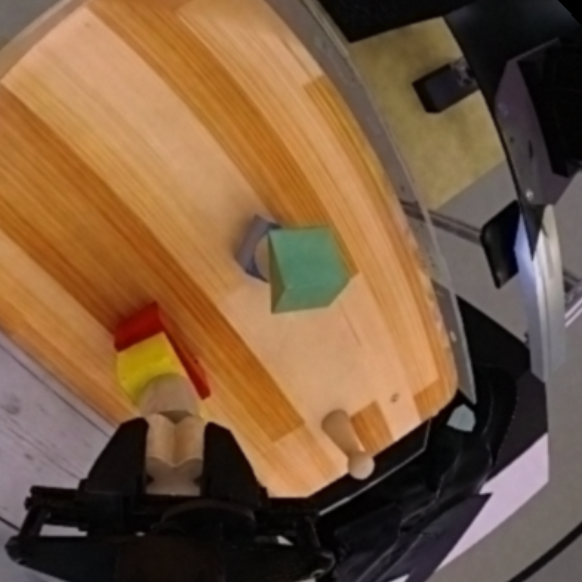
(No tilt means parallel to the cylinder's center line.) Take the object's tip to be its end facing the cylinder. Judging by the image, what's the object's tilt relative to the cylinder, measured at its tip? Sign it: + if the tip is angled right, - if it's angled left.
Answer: 6.9°

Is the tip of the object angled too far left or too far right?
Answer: Too far right

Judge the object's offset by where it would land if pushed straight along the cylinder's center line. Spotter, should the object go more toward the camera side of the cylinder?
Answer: No

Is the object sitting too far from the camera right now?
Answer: No

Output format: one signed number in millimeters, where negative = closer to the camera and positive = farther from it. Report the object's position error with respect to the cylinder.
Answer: -1.6
